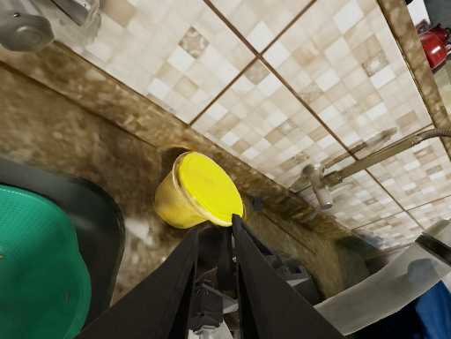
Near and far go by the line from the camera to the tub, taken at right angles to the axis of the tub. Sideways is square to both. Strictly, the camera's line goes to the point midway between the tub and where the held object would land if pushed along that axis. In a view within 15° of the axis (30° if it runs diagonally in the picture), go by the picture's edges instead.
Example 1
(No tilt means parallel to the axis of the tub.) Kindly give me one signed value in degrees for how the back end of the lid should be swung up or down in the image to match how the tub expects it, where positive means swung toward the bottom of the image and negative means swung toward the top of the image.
+3°

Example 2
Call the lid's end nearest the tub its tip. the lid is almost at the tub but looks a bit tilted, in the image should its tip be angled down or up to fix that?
its tip should be angled up.

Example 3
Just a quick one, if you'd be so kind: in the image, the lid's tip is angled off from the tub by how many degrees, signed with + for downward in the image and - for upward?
+3°

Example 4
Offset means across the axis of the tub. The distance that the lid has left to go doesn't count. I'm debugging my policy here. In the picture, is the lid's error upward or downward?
Downward

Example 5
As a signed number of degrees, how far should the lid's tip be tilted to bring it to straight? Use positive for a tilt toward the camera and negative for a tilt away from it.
-10°

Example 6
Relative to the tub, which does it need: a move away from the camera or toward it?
away

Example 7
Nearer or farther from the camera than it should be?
nearer

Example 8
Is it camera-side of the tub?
Yes.
